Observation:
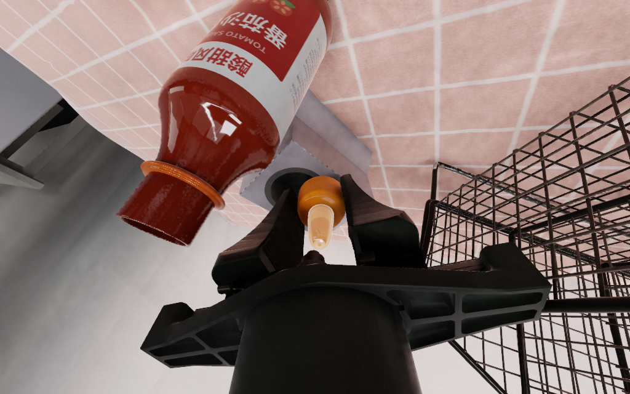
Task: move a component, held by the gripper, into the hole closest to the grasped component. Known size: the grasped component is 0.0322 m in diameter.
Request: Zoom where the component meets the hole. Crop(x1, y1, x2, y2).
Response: crop(250, 140, 410, 300)
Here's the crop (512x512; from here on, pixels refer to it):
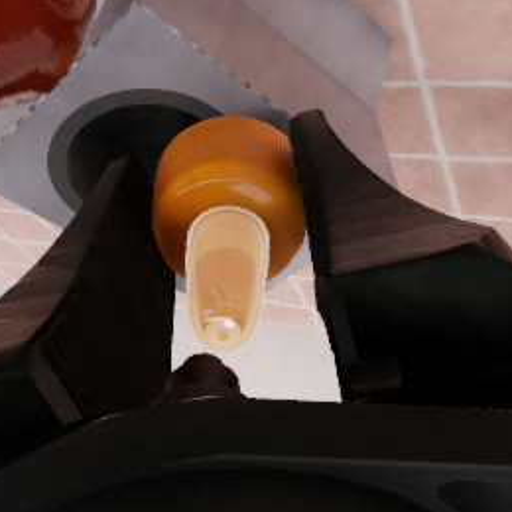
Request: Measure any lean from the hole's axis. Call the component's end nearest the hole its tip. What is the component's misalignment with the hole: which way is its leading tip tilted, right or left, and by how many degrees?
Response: Right, 4 degrees
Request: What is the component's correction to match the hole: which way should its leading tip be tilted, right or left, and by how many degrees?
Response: Left, 4 degrees
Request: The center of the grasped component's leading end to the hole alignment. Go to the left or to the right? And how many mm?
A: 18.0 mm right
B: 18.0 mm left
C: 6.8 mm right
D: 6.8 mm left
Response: B
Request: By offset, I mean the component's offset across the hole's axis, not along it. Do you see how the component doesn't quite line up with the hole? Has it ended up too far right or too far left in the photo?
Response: It's ended up too far right.
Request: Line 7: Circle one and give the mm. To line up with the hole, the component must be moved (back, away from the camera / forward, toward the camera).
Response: Back, away from the camera, 3.2 mm
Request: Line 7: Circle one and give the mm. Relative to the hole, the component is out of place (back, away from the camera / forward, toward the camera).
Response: Forward, toward the camera, 3.2 mm
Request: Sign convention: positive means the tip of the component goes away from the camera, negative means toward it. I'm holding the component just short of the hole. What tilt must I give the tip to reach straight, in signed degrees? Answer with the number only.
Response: -14
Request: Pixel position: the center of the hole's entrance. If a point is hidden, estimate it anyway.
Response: (148, 168)
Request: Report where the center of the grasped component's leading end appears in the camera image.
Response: (231, 183)
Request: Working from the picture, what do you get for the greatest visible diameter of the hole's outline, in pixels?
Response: 164
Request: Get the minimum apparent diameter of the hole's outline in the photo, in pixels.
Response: 119
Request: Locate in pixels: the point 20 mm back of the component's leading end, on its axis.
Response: (230, 235)
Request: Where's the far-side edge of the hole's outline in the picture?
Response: (153, 224)
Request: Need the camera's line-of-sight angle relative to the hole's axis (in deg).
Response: 43
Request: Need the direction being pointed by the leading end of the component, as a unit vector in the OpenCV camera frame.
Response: [0.03, -0.50, 0.87]
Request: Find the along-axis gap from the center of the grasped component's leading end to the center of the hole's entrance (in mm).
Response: 9.1
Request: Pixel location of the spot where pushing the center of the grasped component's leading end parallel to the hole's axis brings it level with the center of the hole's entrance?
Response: (228, 154)
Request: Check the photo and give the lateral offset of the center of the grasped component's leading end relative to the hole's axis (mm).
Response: 18.3
